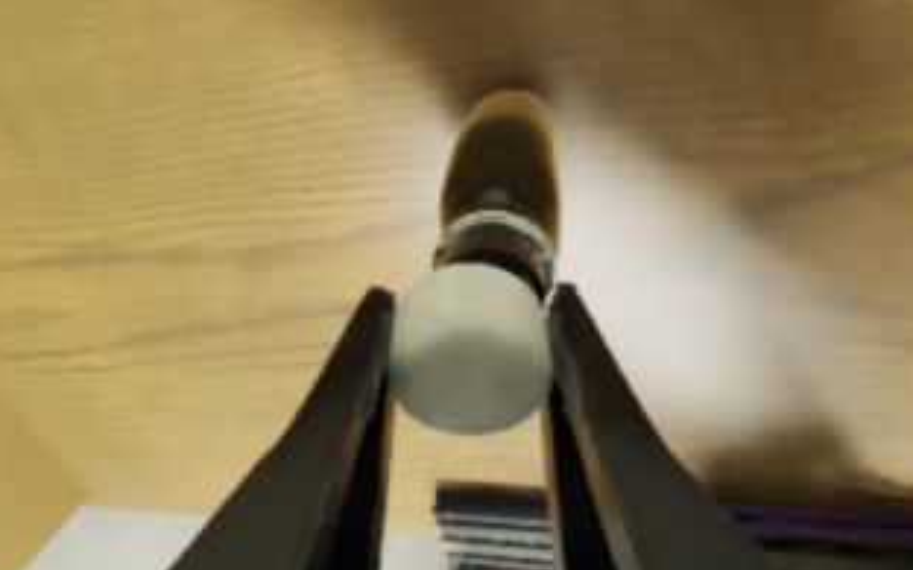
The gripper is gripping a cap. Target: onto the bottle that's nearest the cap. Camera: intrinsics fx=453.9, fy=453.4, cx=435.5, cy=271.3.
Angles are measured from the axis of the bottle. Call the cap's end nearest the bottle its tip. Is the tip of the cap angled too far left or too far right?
Too far left

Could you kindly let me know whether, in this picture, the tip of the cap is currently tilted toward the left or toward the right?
The tip is tilted toward the left.

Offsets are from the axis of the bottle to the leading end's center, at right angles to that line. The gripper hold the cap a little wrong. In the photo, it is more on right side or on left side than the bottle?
Left side
